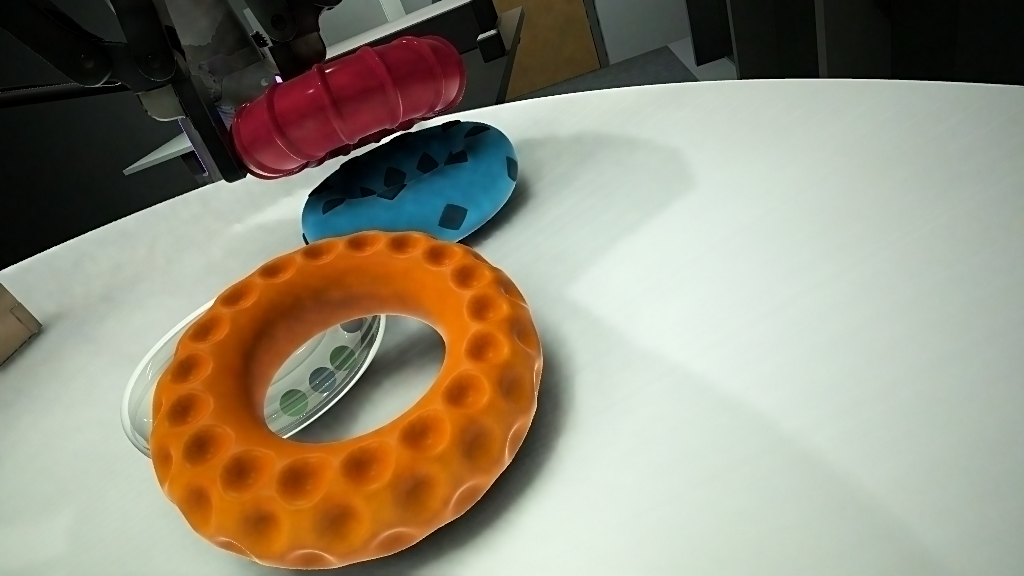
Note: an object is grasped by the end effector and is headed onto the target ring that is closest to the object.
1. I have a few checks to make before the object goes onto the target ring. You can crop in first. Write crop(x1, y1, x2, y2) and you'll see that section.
crop(210, 0, 590, 380)
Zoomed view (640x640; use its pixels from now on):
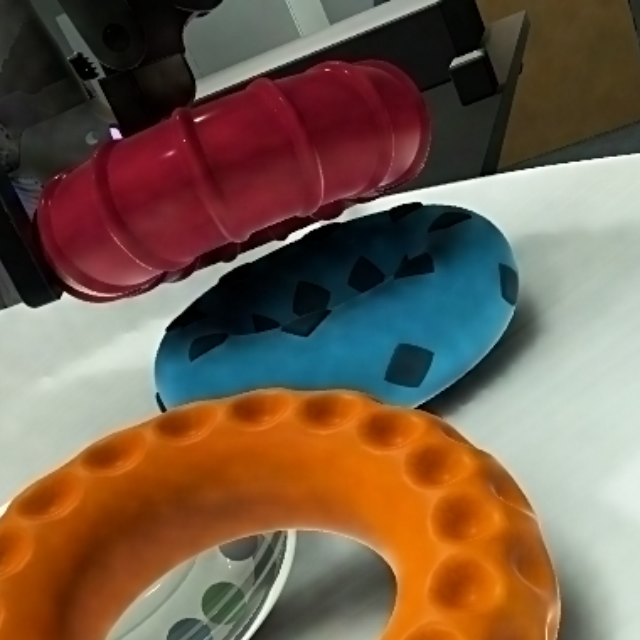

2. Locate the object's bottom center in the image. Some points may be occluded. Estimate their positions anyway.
(265, 241)

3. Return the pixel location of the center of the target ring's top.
(313, 267)

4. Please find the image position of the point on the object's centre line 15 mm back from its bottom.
(238, 180)

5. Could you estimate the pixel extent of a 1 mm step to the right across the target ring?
4.0

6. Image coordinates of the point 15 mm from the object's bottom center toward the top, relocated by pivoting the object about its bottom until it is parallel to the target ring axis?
(236, 181)

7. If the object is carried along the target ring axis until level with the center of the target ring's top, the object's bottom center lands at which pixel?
(285, 282)

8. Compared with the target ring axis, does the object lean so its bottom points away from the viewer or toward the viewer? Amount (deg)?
Toward, 15°

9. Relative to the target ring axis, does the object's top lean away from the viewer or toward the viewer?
Away

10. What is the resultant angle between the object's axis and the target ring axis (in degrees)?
15°
